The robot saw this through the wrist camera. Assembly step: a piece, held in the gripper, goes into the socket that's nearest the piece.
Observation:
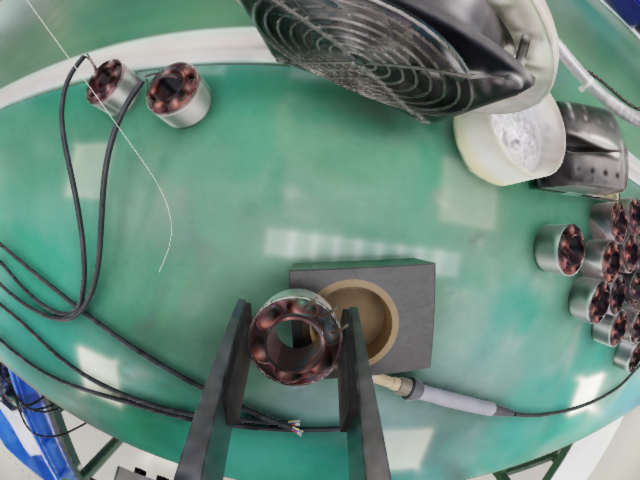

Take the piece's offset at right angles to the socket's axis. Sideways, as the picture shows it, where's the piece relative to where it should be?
Too far left
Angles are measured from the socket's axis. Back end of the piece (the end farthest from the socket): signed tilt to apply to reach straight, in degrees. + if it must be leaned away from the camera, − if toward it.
5°
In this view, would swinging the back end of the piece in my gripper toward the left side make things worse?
No
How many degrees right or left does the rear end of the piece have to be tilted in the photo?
2° left.
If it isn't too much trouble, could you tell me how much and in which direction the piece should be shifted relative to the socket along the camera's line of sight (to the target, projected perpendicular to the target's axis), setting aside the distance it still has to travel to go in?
5 mm away from the camera
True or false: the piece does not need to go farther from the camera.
False
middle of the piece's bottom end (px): (297,327)
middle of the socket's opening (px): (351,327)
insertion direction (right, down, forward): [-0.02, -0.02, 1.00]
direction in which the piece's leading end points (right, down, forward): [-0.04, 0.08, 1.00]
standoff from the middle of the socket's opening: 4 mm
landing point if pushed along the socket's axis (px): (297,325)
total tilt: 6°
